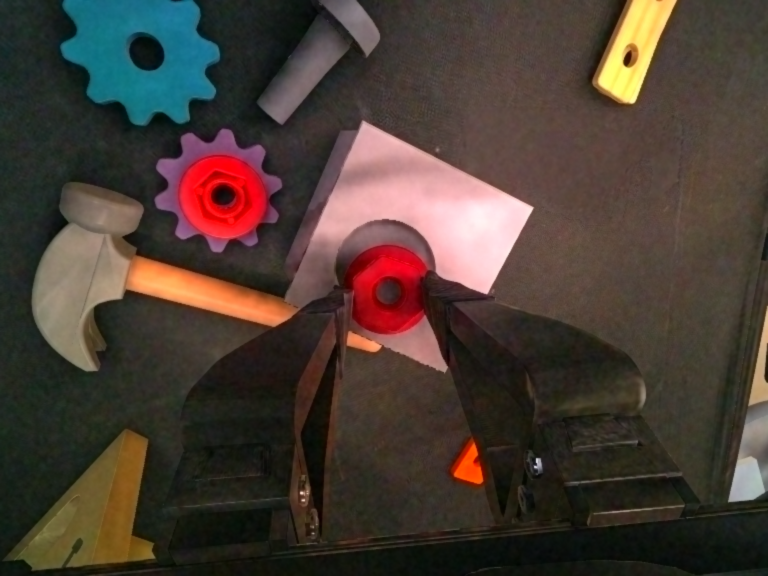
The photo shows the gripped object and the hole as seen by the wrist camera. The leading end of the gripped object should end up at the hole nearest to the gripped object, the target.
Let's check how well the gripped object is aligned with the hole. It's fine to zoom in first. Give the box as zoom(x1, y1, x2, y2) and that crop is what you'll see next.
zoom(270, 150, 520, 400)
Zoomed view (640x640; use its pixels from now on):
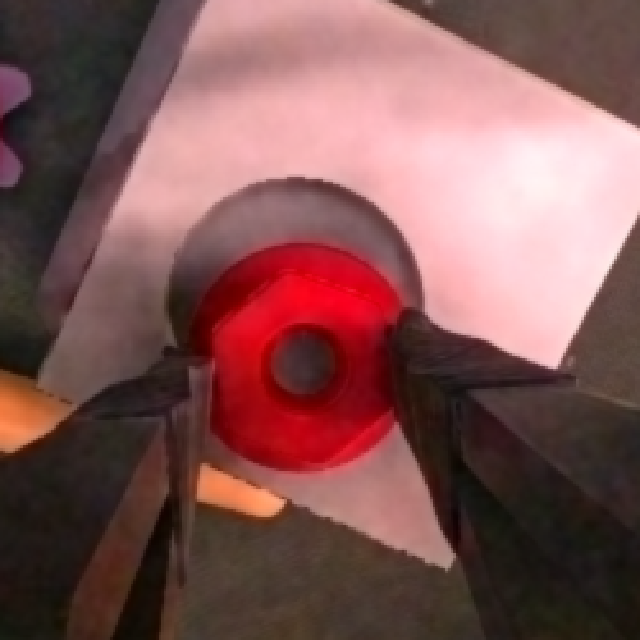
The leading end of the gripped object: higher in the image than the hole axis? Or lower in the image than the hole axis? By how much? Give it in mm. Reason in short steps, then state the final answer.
Leading end at (301, 358), hole at (294, 309)
Gap along the axis ≈ 1.7 mm
Pushed straight in, it lands at (300, 355)
Its miss has a component of 46.3 px toward the bottom of the picture
Scale that way ≈ 6.51 px/mm
Offset = 46.3 / 6.51 = 7.1 mm
Answer: Lower, 7.1 mm
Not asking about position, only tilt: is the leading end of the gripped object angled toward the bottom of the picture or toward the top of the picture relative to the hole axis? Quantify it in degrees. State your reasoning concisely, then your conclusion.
Leading end at (301, 358)
10 mm back along its center line: (303, 366)
If it were straight, that would be at (303, 373)
The difference has a component of 7.3 px toward the top of the picture
At about 6.91 px/mm, that's 7.3 / 6.91 = 1.1 mm
Its tail end leans asin(1.1 / 10) = 6° that way, so its leading end points toward the bottom of the picture
Answer: Down, 6°
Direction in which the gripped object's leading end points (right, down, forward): [-0.03, -0.11, 0.99]
